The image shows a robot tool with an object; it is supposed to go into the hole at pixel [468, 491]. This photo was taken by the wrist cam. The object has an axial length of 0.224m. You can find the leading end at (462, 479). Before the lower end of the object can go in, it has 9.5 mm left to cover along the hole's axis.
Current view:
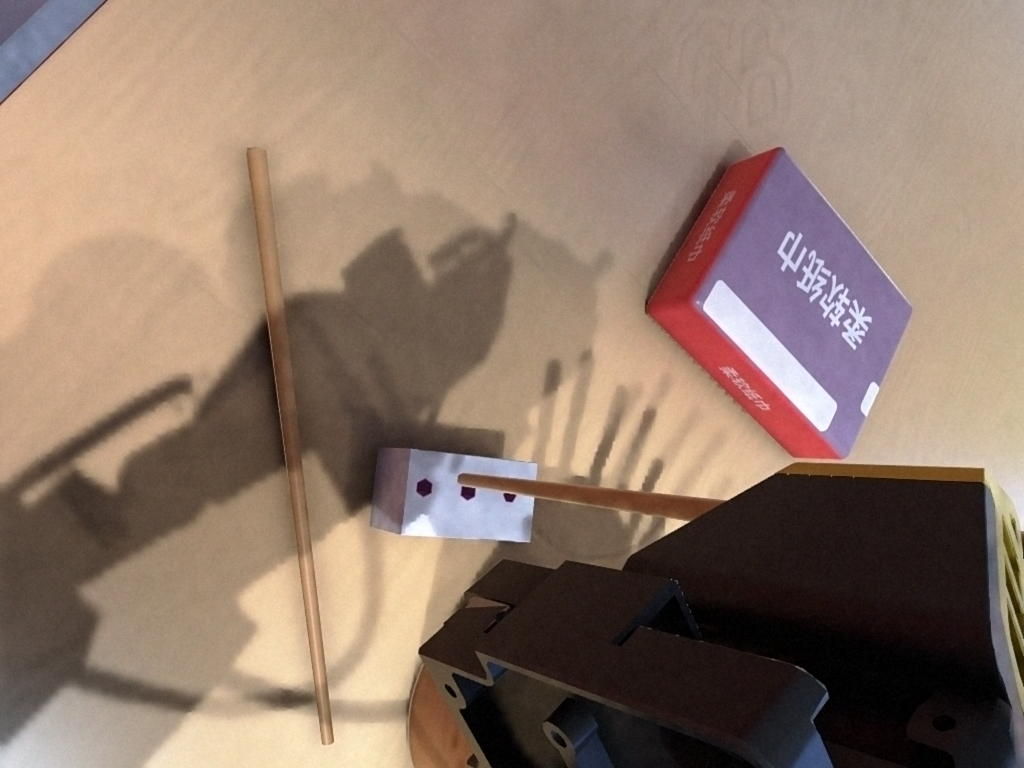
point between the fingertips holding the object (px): (983, 524)
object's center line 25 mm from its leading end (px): (500, 484)
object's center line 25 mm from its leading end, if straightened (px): (495, 483)
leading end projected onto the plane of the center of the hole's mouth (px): (450, 478)
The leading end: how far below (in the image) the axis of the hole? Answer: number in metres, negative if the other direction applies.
-0.004
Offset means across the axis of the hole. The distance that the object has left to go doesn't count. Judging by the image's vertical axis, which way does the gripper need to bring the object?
Down
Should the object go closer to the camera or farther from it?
Farther
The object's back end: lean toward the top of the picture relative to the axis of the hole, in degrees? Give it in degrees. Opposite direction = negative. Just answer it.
-1
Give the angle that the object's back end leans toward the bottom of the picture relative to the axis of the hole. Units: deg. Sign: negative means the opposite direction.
1
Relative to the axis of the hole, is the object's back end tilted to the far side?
yes
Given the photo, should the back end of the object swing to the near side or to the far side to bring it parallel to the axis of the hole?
near side
